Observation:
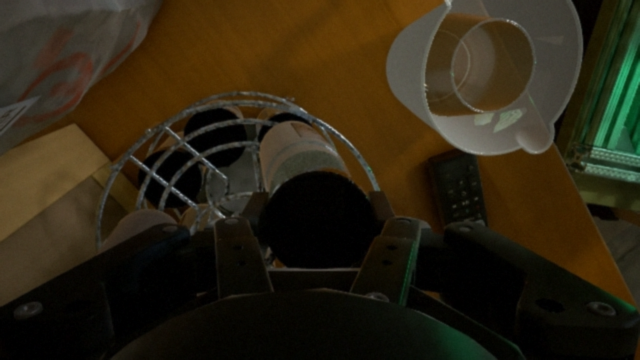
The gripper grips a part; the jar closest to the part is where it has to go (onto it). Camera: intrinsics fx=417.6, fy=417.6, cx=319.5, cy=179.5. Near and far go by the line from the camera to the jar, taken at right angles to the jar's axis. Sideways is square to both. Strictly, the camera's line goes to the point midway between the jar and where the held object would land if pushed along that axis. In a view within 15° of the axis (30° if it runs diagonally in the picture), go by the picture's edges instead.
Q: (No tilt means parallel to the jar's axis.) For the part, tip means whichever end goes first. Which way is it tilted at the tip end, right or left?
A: right
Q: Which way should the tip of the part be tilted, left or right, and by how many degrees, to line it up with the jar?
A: Left, 7 degrees
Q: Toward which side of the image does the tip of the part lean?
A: Right
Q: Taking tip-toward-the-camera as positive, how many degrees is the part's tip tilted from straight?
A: -8 degrees
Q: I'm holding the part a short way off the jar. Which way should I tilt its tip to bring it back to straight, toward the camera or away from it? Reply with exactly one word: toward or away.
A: toward
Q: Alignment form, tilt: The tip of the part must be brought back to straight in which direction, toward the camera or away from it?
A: The tip must be brought back 8° toward the camera.
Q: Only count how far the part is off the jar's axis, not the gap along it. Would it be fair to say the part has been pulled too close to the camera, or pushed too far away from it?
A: pushed
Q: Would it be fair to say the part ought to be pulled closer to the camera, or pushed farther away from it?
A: pulled
